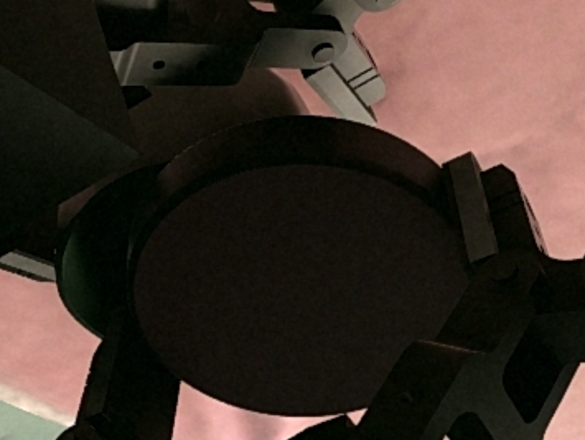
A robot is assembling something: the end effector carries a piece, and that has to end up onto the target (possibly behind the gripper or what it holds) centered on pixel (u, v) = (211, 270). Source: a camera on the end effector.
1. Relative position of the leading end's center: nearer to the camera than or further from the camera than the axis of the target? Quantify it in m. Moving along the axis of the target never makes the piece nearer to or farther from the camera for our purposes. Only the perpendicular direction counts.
0.0066 m nearer
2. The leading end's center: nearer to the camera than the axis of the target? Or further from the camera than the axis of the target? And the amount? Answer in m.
0.0066 m nearer
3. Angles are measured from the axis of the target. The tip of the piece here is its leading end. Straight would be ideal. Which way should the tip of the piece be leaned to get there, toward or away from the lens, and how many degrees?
Toward the lens, 9°
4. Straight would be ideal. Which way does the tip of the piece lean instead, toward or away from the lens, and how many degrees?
Away from the lens, 9°
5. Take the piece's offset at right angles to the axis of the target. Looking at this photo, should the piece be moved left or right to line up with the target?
It should be moved left.
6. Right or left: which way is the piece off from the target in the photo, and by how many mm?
Right, 22.3 mm
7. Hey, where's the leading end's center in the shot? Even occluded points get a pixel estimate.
(303, 267)
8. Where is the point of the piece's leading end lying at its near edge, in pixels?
(286, 114)
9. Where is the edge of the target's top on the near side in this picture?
(182, 155)
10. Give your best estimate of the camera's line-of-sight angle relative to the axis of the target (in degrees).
48
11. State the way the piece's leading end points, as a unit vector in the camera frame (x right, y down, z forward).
[-0.01, -0.64, 0.77]
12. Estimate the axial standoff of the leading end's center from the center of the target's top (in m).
0.0109
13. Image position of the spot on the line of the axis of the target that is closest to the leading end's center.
(216, 303)
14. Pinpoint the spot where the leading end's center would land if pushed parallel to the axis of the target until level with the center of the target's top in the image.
(296, 235)
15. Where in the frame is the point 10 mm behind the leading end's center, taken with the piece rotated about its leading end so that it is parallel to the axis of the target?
(311, 299)
